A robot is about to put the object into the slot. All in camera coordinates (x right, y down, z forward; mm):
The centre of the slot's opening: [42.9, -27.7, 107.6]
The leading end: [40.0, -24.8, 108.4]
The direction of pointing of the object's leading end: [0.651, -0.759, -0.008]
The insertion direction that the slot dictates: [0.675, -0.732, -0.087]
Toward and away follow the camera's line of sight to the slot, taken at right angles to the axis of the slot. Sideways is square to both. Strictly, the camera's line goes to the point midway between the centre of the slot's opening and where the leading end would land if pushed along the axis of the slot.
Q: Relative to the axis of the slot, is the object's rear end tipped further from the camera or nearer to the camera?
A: Nearer

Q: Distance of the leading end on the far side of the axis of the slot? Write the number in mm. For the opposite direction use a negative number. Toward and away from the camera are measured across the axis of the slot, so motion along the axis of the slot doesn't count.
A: 0.4

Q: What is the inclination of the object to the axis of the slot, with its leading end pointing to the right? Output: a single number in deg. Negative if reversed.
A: -3
